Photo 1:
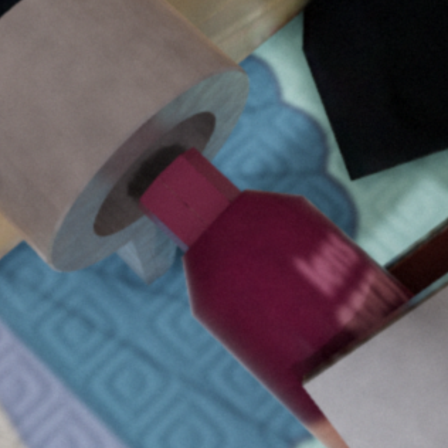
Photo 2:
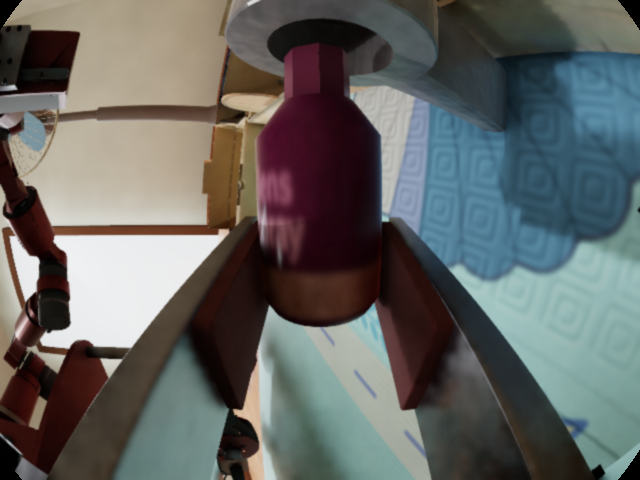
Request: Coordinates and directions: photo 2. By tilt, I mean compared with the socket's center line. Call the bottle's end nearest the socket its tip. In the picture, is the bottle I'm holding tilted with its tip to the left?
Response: Yes

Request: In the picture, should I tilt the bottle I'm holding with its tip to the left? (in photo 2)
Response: No

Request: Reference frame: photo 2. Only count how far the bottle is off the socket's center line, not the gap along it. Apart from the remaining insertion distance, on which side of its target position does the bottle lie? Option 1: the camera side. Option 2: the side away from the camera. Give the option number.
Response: 1

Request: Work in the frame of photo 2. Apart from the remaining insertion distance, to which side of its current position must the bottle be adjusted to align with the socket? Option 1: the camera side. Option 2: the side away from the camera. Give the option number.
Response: 2

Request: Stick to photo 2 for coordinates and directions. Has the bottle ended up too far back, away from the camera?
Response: No

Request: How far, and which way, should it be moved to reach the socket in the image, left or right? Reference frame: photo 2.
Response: 3.2 mm right

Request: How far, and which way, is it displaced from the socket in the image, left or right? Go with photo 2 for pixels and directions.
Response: 3.2 mm left

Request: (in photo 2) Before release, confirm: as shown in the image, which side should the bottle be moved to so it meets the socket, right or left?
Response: Right
